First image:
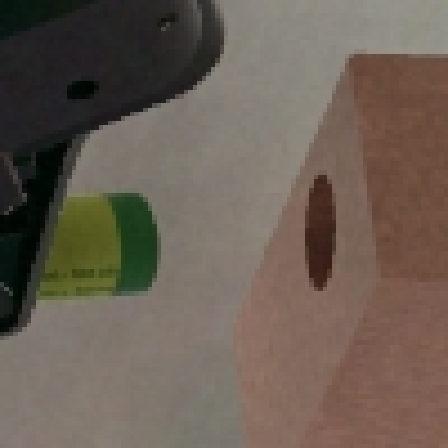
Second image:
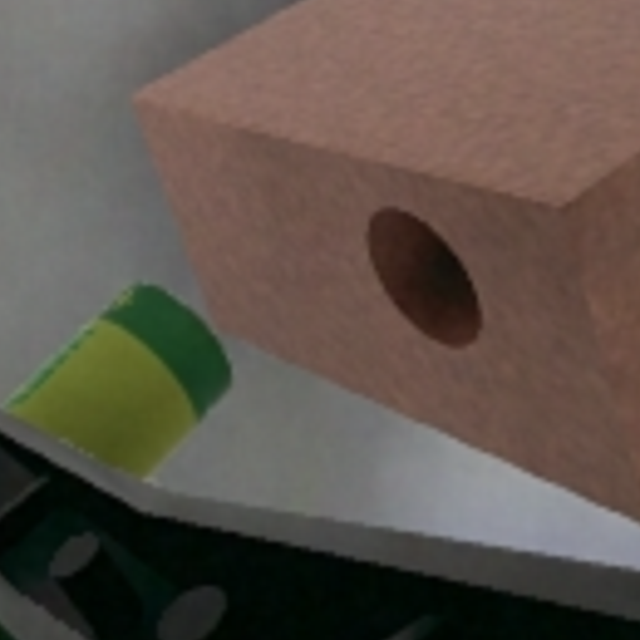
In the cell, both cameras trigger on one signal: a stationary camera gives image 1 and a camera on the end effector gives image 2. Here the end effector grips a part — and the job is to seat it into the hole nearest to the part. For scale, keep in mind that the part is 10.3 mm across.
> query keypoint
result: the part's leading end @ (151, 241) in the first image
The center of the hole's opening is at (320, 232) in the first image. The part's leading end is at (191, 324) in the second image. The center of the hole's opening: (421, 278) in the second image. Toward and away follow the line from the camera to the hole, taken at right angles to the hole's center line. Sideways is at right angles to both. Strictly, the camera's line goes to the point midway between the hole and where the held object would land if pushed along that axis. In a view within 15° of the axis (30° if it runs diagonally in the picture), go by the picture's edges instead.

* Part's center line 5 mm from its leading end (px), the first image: (103, 245)
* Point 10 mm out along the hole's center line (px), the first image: (219, 230)
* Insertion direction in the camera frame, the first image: [0.99, 0.01, 0.17]
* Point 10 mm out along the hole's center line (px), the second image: (318, 350)
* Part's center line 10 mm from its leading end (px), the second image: (94, 422)
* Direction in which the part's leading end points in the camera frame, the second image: [0.67, -0.57, 0.48]
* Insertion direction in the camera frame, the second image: [0.79, -0.42, 0.45]
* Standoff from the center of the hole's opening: 15.0 mm
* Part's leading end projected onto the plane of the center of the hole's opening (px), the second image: (346, 222)
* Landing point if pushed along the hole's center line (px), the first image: (299, 244)
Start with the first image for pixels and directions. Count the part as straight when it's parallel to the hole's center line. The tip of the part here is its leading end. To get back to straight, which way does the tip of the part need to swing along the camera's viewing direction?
Toward the camera
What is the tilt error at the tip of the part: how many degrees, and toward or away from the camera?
9.9° away from the camera
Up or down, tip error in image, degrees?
Up 4.9°
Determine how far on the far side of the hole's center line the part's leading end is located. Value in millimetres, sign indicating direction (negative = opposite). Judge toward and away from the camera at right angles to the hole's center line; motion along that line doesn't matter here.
7.7
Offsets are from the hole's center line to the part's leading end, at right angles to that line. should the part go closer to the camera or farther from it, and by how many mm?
closer to the camera, 7.7 mm
